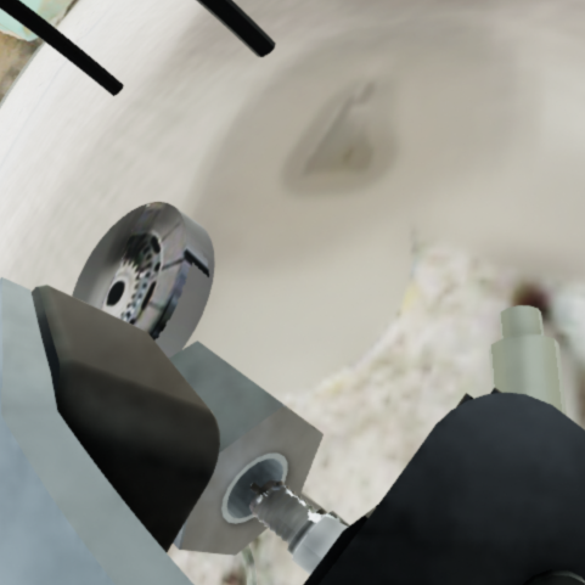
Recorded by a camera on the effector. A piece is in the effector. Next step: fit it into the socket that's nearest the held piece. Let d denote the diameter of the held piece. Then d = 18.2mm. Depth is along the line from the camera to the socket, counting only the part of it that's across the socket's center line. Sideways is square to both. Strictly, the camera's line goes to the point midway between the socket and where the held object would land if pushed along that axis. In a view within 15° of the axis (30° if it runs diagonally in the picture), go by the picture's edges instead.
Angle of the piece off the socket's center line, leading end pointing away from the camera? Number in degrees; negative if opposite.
-14
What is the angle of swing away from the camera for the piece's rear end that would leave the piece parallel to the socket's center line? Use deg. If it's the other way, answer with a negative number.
-14
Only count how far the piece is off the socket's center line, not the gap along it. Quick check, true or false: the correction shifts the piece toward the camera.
False
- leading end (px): [251, 484]
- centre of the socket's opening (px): [256, 489]
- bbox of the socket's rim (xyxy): [227, 458, 282, 518]
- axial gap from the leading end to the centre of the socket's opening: 0.02 cm
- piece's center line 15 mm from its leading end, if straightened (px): [285, 515]
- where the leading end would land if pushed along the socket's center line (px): [250, 484]
